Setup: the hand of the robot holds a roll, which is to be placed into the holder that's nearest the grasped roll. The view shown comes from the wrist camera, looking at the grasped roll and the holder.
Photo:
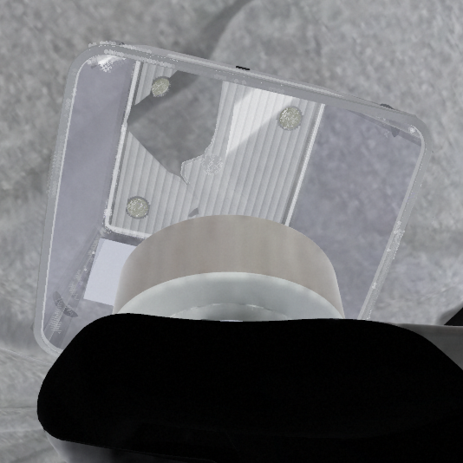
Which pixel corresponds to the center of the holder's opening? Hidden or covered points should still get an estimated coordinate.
(222, 254)
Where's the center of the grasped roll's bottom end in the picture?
(227, 297)
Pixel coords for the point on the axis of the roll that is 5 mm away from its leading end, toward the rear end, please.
(228, 312)
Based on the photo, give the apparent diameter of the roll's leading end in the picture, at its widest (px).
218
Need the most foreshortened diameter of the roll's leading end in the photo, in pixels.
146
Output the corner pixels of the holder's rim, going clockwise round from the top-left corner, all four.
(81, 47), (432, 129), (328, 393), (39, 349)
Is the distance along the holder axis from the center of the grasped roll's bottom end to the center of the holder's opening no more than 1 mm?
no
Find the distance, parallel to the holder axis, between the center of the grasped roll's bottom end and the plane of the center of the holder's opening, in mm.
20.8 mm
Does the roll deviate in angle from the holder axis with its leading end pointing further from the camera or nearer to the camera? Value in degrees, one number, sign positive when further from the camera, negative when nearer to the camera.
-13
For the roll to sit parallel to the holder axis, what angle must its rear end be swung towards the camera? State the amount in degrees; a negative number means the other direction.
+13
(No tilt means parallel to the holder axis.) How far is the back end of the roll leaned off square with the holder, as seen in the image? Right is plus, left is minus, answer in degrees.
-5°
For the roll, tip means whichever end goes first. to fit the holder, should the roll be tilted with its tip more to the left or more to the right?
left
